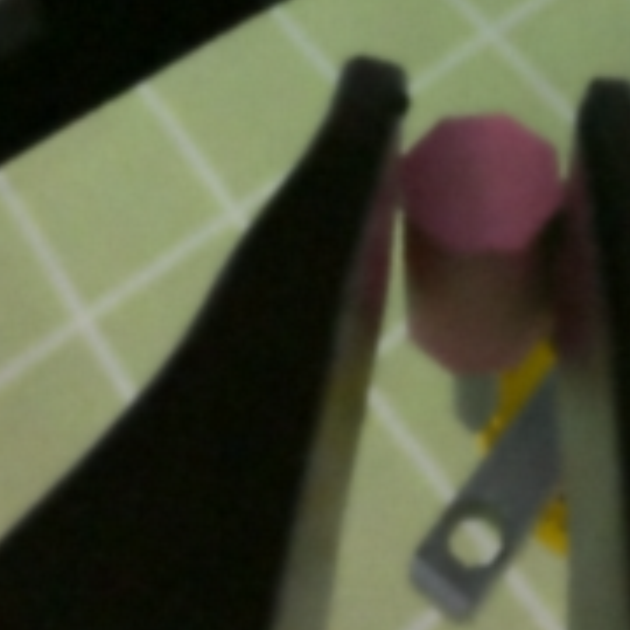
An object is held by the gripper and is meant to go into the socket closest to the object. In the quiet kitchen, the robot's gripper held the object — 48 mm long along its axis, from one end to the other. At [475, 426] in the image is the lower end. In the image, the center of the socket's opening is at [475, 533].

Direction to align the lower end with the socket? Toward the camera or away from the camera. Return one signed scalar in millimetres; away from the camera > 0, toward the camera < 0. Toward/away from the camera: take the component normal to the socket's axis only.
-8.9
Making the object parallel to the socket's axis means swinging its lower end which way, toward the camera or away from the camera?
Away
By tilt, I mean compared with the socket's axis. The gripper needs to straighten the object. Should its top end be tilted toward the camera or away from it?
toward
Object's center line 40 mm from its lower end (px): [479, 228]
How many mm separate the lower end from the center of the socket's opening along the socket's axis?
Can't tell exactly from nearly end-on: about 0 to 17 mm. A look from the side would help.
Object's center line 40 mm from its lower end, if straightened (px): [477, 277]
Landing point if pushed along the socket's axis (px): [474, 452]
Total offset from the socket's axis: 8.9 mm
